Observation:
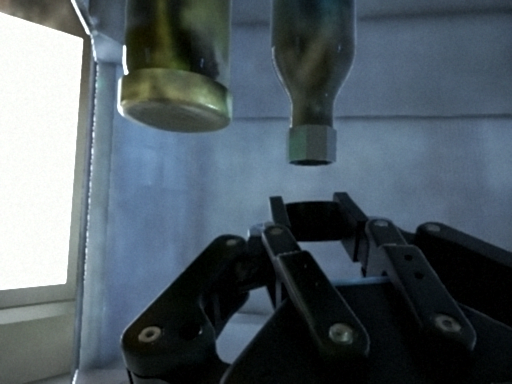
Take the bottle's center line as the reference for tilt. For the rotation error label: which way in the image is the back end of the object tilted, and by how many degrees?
Right, 3.8°

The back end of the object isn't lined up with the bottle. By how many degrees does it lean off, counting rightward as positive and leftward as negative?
+3.8°

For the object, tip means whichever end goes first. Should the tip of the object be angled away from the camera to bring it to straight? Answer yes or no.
no

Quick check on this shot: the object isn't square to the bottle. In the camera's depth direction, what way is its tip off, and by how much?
Away from the camera, 3.8°

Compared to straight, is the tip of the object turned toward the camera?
No
